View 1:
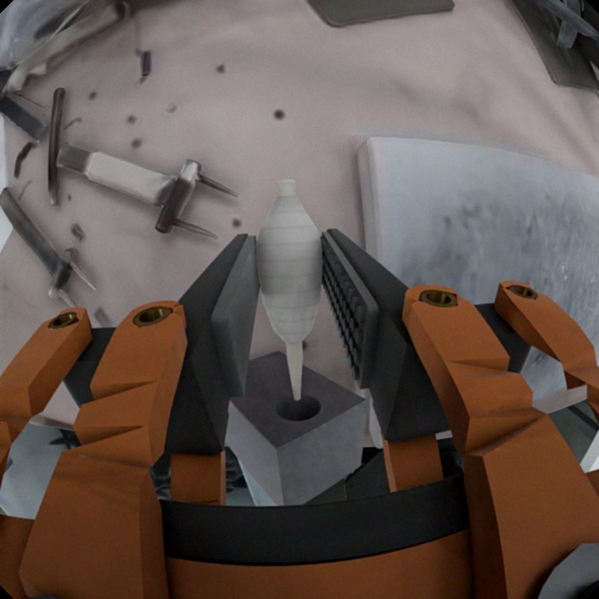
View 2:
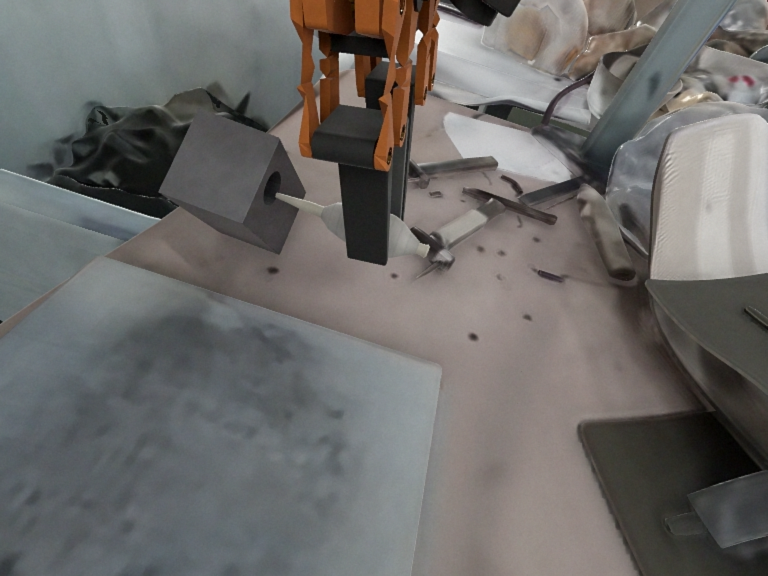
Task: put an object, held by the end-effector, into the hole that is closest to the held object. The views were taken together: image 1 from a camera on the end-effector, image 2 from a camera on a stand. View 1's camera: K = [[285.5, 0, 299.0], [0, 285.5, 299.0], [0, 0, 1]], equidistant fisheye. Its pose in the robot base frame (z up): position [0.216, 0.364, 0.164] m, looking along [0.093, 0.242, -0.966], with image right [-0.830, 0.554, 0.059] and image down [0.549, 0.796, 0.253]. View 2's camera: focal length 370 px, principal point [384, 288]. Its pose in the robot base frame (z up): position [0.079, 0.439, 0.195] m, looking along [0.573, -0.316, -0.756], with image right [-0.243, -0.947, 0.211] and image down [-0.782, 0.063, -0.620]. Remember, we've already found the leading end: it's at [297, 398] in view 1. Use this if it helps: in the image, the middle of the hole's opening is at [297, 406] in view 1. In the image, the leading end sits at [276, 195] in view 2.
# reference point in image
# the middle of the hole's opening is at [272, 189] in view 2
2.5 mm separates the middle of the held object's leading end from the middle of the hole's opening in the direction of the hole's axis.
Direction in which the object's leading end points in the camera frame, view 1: [0.04, 0.97, 0.25]
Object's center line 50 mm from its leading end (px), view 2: [360, 226]
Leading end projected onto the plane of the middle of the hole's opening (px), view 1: [297, 403]
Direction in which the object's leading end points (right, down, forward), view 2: [-0.93, -0.35, 0.02]
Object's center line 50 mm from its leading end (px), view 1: [291, 287]
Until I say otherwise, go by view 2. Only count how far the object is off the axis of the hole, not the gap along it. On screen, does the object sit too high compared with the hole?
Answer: No
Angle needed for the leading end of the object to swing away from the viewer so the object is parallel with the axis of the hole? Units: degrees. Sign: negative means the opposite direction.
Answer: 0
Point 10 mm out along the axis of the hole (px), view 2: [289, 195]
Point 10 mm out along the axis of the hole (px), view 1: [296, 388]
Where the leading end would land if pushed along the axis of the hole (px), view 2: [272, 193]
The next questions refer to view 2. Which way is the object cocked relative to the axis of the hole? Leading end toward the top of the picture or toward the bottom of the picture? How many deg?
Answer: 0 degrees
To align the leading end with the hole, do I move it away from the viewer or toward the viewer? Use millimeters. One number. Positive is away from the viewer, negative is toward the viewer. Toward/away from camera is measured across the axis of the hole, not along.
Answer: -2
